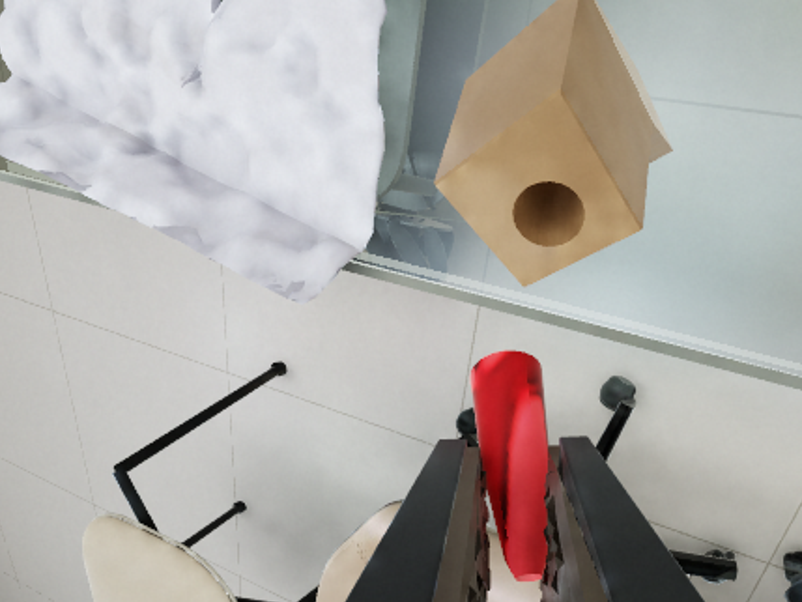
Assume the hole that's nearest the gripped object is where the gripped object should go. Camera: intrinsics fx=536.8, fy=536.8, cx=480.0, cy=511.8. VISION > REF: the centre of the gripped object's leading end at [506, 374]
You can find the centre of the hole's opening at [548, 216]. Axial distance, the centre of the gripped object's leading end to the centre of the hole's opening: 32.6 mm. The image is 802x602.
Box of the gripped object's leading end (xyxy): [469, 350, 542, 396]
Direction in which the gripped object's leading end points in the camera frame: [-0.07, -0.91, 0.40]
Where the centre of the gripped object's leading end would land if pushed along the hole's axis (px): [535, 223]
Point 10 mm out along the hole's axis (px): [540, 258]
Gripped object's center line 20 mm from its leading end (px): [519, 493]
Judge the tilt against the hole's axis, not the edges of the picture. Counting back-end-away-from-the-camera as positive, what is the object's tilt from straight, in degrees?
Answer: -2 degrees
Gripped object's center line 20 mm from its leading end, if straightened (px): [483, 492]
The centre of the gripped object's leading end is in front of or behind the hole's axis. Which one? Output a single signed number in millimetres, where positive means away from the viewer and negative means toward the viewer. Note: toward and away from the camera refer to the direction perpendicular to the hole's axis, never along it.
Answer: 2
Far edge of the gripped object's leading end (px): [502, 396]
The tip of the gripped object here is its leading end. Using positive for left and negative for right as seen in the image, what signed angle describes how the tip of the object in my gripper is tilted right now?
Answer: 14°
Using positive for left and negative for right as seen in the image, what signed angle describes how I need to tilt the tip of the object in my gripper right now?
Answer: -14°
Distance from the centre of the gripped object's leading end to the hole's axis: 3 mm
